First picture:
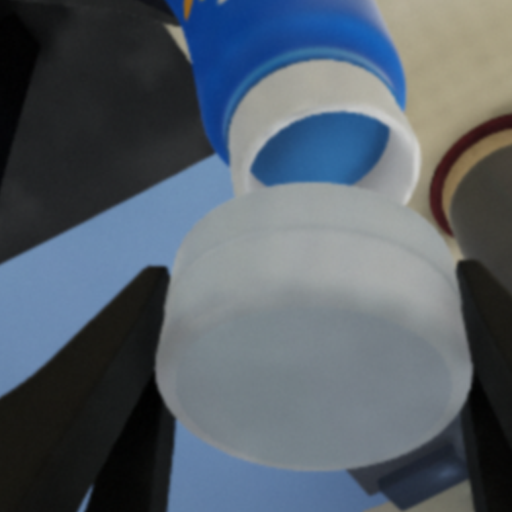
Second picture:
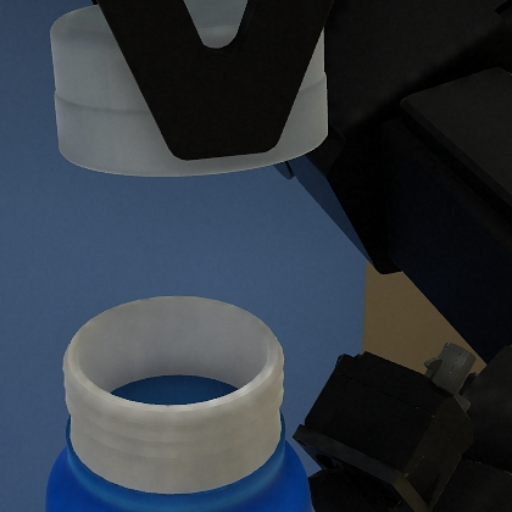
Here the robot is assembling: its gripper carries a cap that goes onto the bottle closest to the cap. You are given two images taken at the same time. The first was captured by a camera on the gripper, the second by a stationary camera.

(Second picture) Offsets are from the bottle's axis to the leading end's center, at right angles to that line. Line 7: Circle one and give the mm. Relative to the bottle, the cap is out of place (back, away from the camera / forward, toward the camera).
Back, away from the camera, 9.0 mm

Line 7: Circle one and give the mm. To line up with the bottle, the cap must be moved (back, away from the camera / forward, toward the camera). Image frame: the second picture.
Forward, toward the camera, 9.0 mm

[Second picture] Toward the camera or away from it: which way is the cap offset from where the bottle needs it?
Away

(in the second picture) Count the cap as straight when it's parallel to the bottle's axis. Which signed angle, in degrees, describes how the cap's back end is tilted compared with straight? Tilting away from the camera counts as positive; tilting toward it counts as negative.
+10°

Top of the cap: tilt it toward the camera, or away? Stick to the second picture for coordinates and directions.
Toward

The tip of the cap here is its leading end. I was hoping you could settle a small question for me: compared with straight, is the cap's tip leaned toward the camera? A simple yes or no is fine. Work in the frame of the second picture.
Yes

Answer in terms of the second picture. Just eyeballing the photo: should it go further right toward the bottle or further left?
It should go further left.

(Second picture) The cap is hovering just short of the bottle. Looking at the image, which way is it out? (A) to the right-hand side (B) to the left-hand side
A

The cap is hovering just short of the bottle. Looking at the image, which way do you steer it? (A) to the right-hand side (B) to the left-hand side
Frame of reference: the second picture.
B

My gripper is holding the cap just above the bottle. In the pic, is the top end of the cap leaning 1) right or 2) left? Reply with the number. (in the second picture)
2
